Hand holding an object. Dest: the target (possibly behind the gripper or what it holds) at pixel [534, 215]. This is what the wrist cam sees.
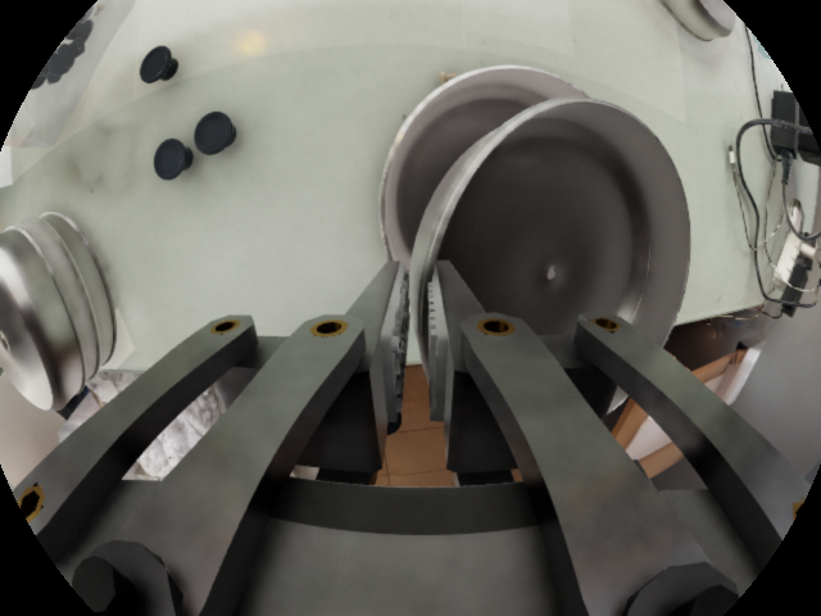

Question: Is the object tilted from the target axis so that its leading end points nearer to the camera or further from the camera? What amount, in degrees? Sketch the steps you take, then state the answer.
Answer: Leading end at [549, 273]
30 mm back along its center line: [590, 292]
If it were straight, that would be at [584, 298]
The difference has a component of 2.3 px further from the camera
At about 1.54 px/mm, that's 2.3 / 1.54 = 1.5 mm
Its rear end leans asin(1.5 / 30) = 3° that way, so its leading end points nearer to the camera
Final answer: Nearer, 3°
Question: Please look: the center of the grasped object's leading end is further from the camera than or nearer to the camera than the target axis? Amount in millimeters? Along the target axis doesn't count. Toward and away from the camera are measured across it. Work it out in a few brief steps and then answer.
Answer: Leading end at [549, 273], target at [534, 215]
Gap along the axis ≈ 14.2 mm
Pushed straight in, it lands at [536, 264]
Its miss has a component of 22.5 px further from the camera
Scale that way ≈ 1.57 px/mm
Offset = 22.5 / 1.57 = 14.3 mm
Final answer: Further, 14.3 mm
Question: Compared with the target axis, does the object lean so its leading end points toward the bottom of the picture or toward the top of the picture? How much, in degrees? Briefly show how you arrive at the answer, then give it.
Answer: Leading end at [549, 273]
30 mm back along its center line: [590, 292]
If it were straight, that would be at [584, 298]
The difference has a component of 7.8 px toward the top of the picture
At about 2.3 px/mm, that's 7.8 / 2.3 = 3.4 mm
Its rear end leans asin(3.4 / 30) = 7° that way, so its leading end points toward the bottom of the picture
Final answer: Down, 7°
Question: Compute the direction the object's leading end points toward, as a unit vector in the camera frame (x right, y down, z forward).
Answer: [-0.22, -0.36, 0.91]
